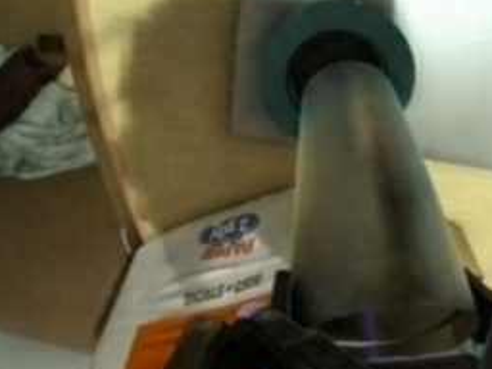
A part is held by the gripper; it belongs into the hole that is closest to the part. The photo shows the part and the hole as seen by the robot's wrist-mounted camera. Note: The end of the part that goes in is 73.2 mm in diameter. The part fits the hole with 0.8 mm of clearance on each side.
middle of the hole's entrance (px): (337, 80)
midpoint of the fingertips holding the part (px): (371, 277)
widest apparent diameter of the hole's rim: 95 px
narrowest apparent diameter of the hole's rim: 89 px
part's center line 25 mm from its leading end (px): (351, 118)
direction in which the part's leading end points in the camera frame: [-0.05, -0.72, 0.69]
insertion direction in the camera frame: [-0.06, -0.60, 0.80]

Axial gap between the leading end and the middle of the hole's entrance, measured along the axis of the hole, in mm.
Unclear from this far: roughly 0 to 28 mm. A closer look would help.
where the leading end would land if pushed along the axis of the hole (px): (347, 98)
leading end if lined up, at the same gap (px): (338, 82)

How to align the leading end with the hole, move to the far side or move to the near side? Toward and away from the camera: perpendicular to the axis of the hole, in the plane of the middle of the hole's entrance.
near side

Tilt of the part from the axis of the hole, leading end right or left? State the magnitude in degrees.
3 deg right

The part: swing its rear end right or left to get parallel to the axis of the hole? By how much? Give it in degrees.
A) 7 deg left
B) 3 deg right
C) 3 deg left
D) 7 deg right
B

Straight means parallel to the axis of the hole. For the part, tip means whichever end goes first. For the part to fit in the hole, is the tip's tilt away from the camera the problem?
No
